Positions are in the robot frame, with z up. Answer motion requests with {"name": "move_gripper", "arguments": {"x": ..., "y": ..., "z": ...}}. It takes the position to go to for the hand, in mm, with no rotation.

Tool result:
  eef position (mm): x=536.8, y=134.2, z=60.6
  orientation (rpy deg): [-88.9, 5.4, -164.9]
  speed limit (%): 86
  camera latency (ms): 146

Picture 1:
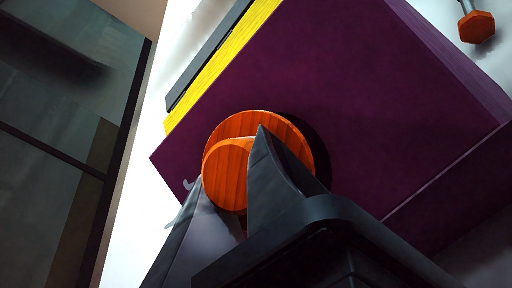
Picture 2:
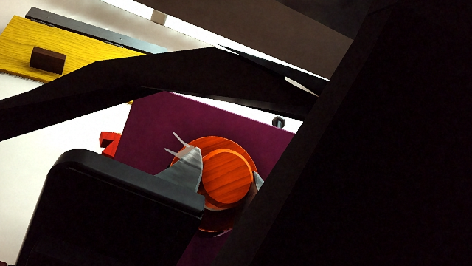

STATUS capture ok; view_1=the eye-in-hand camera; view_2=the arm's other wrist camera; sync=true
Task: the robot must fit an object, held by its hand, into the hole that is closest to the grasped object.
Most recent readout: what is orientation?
[-88.9, 5.4, -164.9]
